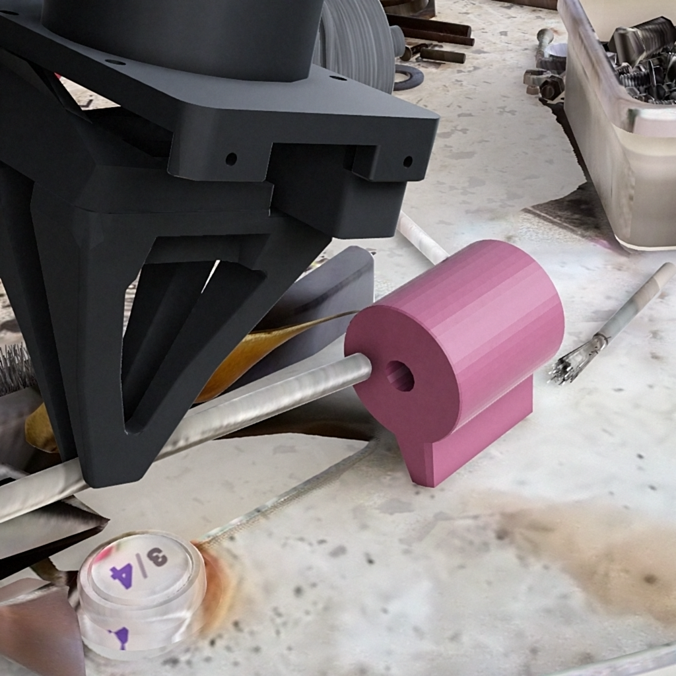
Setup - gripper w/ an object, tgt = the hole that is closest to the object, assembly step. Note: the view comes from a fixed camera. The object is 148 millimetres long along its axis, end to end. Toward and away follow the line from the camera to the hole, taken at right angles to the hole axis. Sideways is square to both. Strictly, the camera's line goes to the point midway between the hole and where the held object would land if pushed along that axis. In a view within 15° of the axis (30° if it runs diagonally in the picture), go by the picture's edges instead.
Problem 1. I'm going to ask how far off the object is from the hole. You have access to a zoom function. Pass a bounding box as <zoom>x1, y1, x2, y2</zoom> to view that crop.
<zoom>270, 280, 450, 460</zoom>
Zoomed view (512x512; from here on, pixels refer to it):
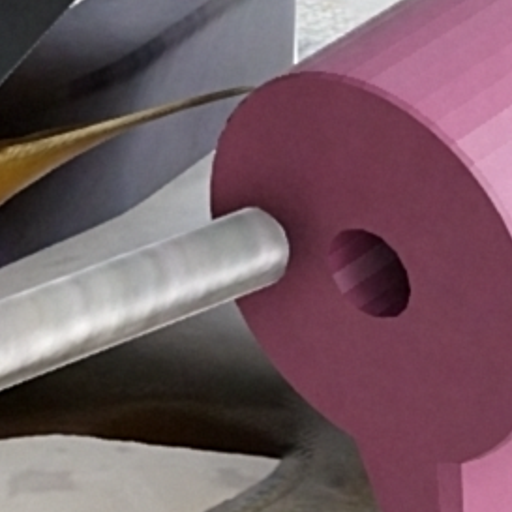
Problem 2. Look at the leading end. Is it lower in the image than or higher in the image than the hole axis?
Higher
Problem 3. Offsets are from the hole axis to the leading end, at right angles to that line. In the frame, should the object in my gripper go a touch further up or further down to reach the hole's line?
down
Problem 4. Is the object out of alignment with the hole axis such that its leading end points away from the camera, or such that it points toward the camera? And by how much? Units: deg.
2° toward
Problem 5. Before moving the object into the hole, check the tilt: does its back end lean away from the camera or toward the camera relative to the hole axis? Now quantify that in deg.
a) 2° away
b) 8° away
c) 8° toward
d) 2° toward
a
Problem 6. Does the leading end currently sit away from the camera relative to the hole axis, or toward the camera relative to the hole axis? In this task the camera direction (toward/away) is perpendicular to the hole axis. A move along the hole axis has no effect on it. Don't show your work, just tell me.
Away
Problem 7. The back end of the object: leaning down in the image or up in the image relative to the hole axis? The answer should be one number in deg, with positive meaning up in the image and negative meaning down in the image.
10
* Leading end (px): [271, 241]
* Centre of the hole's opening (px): [369, 273]
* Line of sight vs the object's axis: 54°
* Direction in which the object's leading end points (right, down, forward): [0.77, -0.27, 0.57]
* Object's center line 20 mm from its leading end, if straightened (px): [128, 333]
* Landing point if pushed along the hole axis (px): [294, 225]
